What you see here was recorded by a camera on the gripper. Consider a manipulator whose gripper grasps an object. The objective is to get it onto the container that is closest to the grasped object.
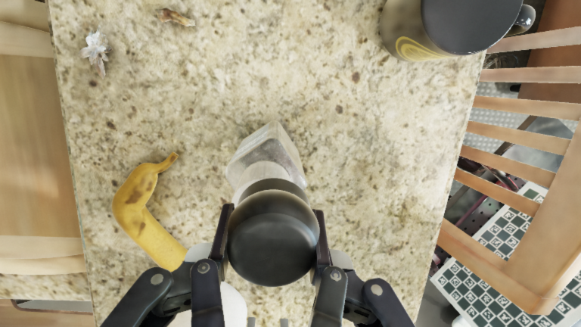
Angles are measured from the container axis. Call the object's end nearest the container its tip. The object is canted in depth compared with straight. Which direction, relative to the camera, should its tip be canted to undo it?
Away from the camera
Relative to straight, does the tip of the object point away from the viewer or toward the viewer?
toward
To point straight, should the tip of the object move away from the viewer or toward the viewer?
away
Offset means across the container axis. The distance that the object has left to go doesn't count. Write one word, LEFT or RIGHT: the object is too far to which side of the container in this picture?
RIGHT
